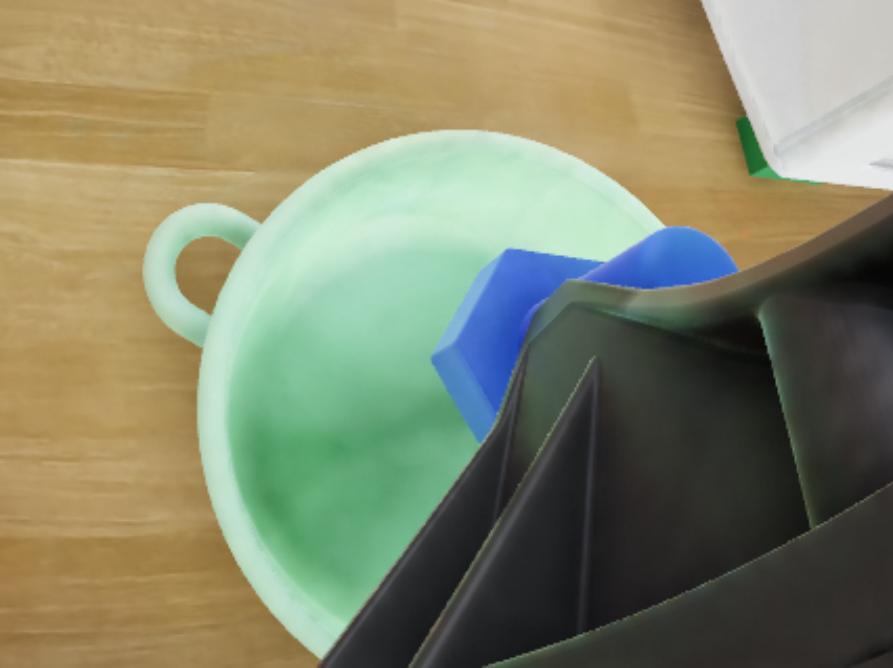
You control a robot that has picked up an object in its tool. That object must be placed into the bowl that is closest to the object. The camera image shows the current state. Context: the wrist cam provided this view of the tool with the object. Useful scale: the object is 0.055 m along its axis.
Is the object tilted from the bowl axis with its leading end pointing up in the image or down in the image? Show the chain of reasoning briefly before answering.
Leading end at [535, 366]
10 mm back along its center line: [557, 356]
If it were straight, that would be at [558, 359]
The difference has a component of 3.2 px up in the image
At about 4.79 px/mm, that's 3.2 / 4.79 = 0.7 mm
Its rear end leans asin(0.7 / 10) = 4° that way, so its leading end points down in the image
Answer: Down

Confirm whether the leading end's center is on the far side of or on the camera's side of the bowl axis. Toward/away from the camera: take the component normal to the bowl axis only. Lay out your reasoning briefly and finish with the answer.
Leading end at [535, 366], bowl at [527, 416]
Gap along the axis ≈ 18.3 mm
Pushed straight in, it lands at [498, 377]
Its miss has a component of 18.6 px towards the camera
Scale that way ≈ 3.62 px/mm
Offset = 18.6 / 3.62 = 5.1 mm
Answer: Camera's side

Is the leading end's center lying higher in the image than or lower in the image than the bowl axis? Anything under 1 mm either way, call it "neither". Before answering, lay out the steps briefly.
Leading end at [535, 366], bowl at [527, 416]
Gap along the axis ≈ 18.3 mm
Pushed straight in, it lands at [498, 377]
Its miss has a component of 45.2 px up in the image
Scale that way ≈ 4.05 px/mm
Offset = 45.2 / 4.05 = 11.2 mm
Answer: Higher
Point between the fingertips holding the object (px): [608, 324]
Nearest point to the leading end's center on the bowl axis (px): [566, 410]
